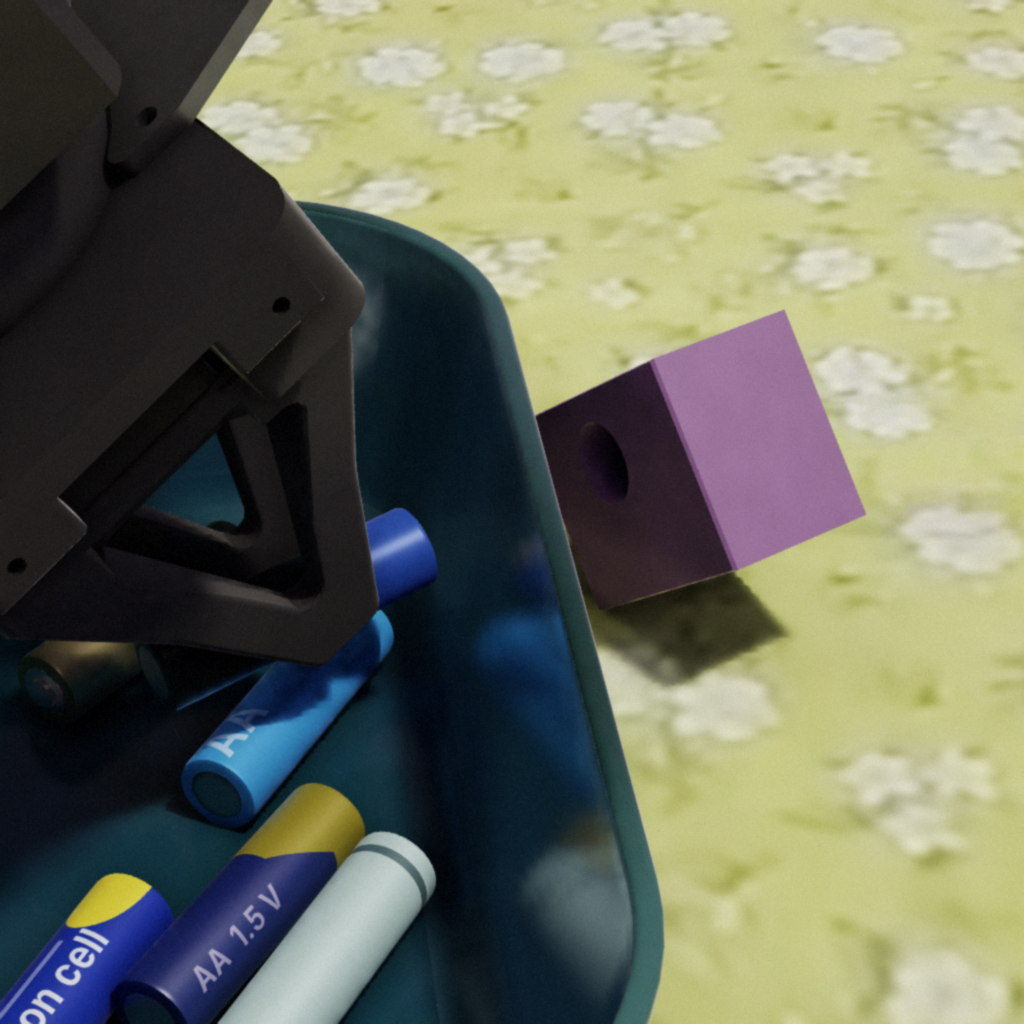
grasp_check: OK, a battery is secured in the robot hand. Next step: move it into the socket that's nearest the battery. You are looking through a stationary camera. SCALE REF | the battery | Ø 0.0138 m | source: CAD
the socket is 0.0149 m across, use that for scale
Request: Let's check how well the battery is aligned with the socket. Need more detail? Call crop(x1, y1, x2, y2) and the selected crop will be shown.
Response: crop(250, 250, 710, 710)
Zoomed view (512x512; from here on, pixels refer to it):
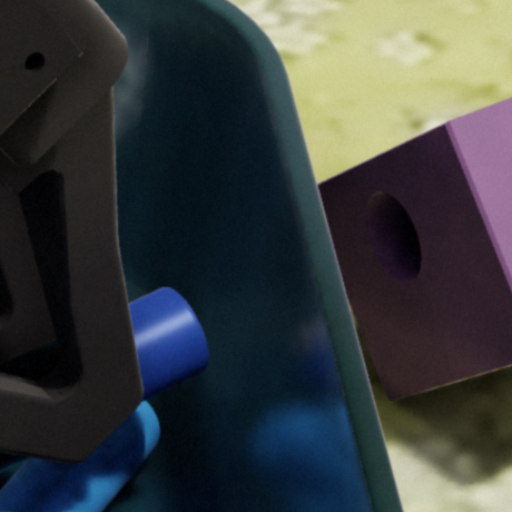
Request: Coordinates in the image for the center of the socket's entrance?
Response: (393, 237)
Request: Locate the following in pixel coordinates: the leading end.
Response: (193, 323)
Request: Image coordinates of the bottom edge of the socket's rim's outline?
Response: (410, 281)
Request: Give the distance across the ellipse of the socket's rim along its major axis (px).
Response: 96
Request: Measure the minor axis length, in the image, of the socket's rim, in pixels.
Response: 47
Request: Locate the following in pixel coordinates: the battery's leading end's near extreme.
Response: (208, 318)
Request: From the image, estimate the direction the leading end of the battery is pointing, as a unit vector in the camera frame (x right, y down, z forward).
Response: [0.83, -0.41, 0.39]
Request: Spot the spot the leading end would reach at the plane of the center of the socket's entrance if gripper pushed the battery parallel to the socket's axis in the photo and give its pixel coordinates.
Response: (411, 237)
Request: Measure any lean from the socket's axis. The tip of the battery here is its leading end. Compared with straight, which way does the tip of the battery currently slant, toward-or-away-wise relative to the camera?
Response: Toward the camera
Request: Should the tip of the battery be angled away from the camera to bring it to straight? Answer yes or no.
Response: yes
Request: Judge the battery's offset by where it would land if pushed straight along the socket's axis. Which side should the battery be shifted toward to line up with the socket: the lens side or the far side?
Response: the far side
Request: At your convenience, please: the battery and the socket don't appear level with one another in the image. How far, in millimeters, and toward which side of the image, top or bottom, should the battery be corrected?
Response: Toward the top, 1 mm
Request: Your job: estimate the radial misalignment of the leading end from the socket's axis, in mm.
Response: 6
